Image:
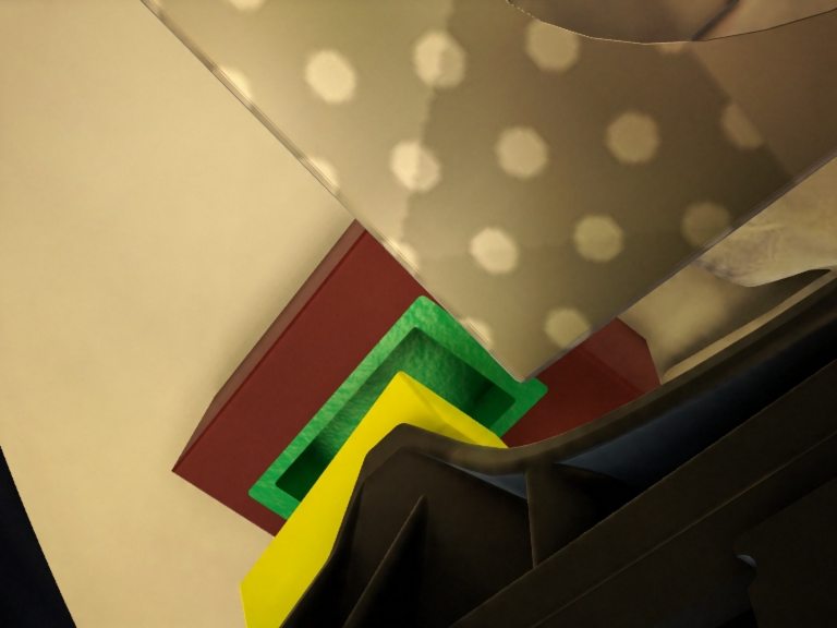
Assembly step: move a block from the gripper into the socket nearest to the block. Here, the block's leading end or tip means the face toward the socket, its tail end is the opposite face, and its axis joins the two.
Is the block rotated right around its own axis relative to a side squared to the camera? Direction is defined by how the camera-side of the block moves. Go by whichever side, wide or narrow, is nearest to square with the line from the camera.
no

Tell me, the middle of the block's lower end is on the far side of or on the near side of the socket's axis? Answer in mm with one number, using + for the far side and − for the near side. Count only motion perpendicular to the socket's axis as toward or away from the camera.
0.5

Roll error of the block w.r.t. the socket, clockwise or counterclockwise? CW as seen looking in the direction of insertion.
clockwise

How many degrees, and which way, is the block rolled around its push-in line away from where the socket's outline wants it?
2° clockwise.

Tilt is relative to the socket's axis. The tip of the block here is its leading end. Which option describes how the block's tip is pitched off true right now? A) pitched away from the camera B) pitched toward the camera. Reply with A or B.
A

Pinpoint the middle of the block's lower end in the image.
[370, 508]

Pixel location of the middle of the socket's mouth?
[390, 444]

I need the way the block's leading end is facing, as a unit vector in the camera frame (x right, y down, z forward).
[-0.29, -0.26, 0.92]

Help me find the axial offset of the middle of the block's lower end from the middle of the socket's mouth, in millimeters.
24.4
